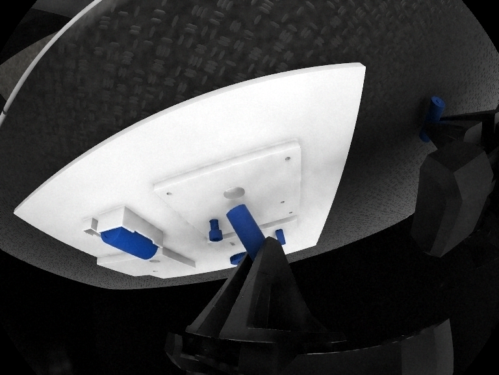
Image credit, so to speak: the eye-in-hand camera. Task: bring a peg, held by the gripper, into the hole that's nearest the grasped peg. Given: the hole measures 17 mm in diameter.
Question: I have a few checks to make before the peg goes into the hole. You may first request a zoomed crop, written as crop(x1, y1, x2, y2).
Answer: crop(200, 140, 310, 250)
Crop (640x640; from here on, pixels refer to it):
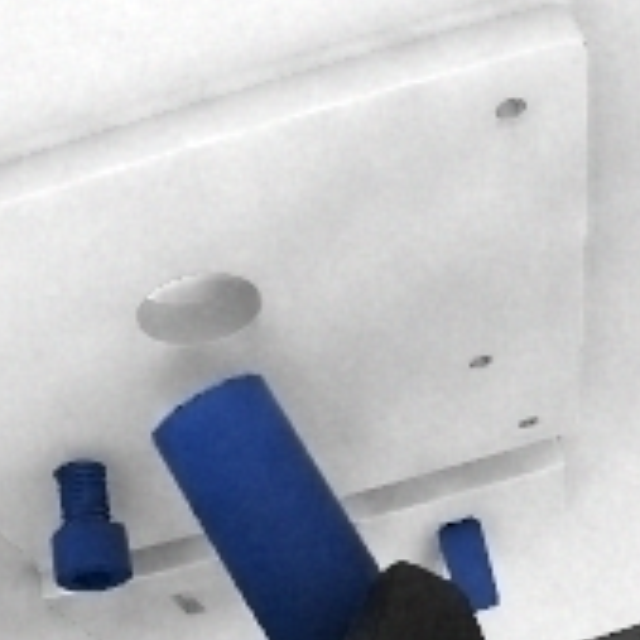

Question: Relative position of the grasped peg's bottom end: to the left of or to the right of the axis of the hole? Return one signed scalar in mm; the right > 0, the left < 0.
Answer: -1.3

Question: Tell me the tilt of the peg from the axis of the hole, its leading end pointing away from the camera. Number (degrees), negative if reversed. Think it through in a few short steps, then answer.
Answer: If it were straight, the peg would be seen about 62° from end-on
It's seen about 77° from end-on
Its rear end leans 77 - 62 = 15° further from the camera, so its leading end points nearer to the camera
Answer: -15

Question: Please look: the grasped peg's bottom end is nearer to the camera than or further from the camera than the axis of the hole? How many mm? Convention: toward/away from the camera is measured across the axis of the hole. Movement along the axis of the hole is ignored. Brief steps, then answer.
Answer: Leading end at (206, 405), hole at (199, 311)
Gap along the axis ≈ 17.7 mm
Pushed straight in, it lands at (185, 289)
Its miss has a component of 24.3 px nearer to the camera
Scale that way ≈ 4.11 px/mm
Offset = 24.3 / 4.11 = 5.9 mm
Answer: Nearer, 5.9 mm

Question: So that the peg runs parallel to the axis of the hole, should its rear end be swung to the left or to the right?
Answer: Left
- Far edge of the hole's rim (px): (205, 344)
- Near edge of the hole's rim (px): (193, 276)
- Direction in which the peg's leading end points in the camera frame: [-0.51, -0.81, 0.29]
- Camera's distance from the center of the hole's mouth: 15.5 cm
